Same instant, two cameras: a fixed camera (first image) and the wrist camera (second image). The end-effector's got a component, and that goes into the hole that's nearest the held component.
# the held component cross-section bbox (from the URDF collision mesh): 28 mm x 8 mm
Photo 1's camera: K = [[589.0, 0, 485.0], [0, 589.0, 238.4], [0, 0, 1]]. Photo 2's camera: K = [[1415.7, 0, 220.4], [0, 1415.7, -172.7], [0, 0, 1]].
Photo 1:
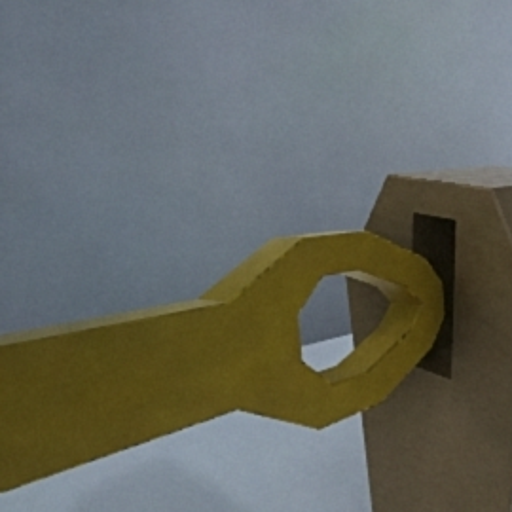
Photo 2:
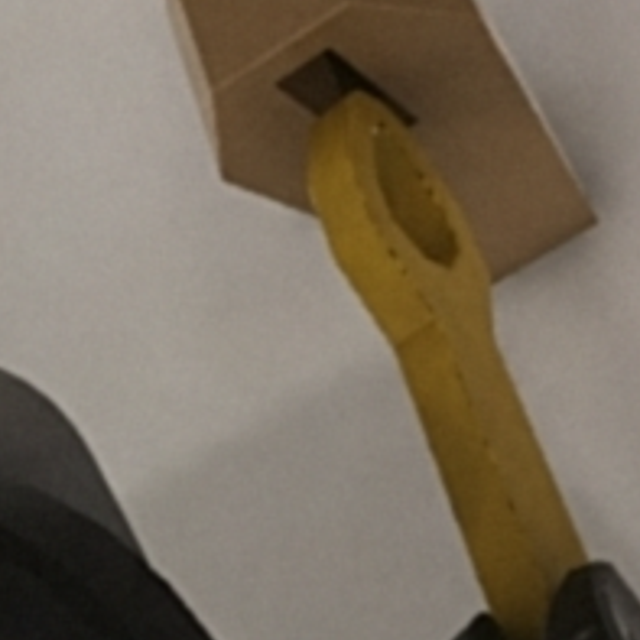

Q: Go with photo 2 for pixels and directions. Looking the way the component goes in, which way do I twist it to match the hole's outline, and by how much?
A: Clockwise, 10°
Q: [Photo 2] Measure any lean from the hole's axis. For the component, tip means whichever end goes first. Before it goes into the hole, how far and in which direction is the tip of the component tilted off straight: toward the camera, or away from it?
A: 3° away from the camera
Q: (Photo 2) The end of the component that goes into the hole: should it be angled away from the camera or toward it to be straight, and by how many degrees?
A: Toward the camera, 3°
